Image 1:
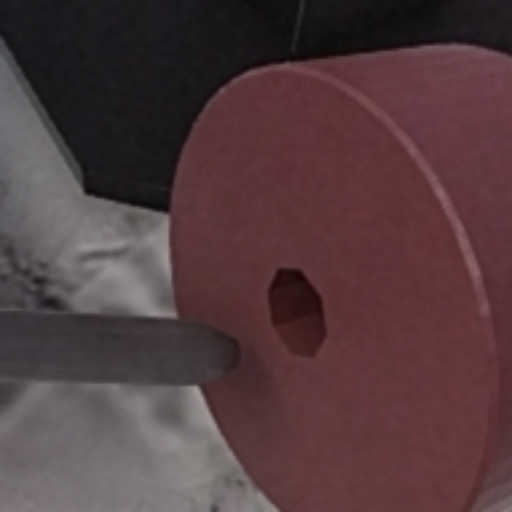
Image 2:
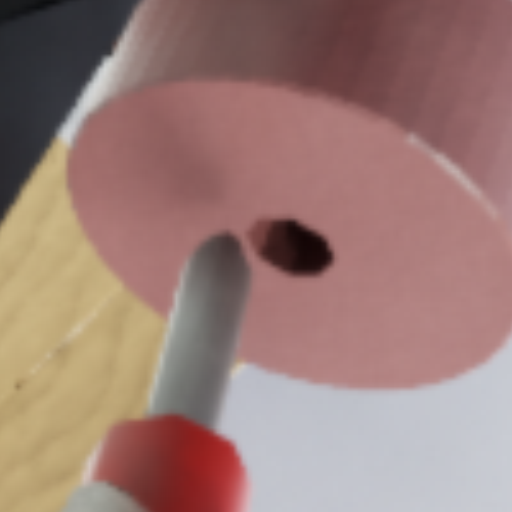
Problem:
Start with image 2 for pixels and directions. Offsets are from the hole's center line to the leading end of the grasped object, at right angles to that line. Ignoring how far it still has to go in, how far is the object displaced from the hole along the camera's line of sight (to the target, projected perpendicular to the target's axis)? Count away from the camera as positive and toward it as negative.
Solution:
-3 mm
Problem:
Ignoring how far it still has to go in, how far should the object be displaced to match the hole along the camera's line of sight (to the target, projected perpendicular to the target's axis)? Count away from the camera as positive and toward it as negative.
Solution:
+3 mm
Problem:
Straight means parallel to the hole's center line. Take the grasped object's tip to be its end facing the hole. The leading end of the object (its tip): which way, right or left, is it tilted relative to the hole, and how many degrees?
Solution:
Left, 6.5°
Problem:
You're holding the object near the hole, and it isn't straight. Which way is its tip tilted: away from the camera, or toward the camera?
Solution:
away
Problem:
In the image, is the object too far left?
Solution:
Yes
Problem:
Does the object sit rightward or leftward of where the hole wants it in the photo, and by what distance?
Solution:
Leftward, 7 mm
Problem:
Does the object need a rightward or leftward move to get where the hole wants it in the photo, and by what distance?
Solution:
Rightward, 7 mm
